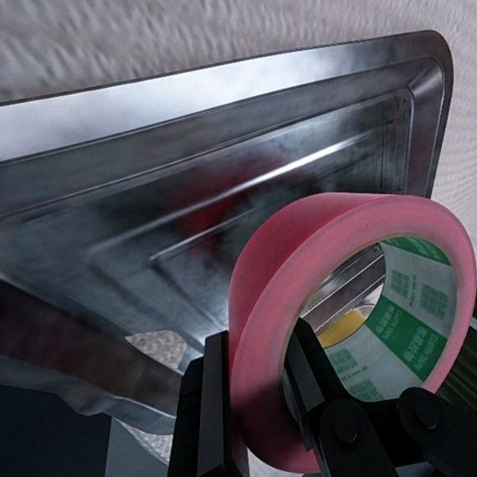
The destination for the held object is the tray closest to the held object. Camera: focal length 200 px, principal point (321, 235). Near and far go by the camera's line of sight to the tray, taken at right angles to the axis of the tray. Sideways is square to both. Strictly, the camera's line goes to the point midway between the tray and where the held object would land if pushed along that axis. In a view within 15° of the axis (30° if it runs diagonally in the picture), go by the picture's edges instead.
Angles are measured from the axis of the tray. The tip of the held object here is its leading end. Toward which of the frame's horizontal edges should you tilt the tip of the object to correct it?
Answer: Toward the top edge
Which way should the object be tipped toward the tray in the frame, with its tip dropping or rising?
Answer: rising
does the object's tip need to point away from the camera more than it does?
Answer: no
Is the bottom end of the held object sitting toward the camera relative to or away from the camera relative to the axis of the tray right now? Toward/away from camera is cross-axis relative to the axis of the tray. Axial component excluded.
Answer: toward
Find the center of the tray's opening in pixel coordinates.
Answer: (319, 249)
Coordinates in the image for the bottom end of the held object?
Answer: (330, 287)
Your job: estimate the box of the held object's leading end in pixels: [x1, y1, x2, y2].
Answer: [229, 192, 400, 370]
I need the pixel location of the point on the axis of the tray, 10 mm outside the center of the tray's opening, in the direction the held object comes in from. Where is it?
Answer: (328, 258)
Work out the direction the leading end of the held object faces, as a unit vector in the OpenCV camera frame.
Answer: [-0.42, -0.21, 0.88]
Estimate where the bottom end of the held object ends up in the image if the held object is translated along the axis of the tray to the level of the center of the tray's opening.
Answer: (305, 262)
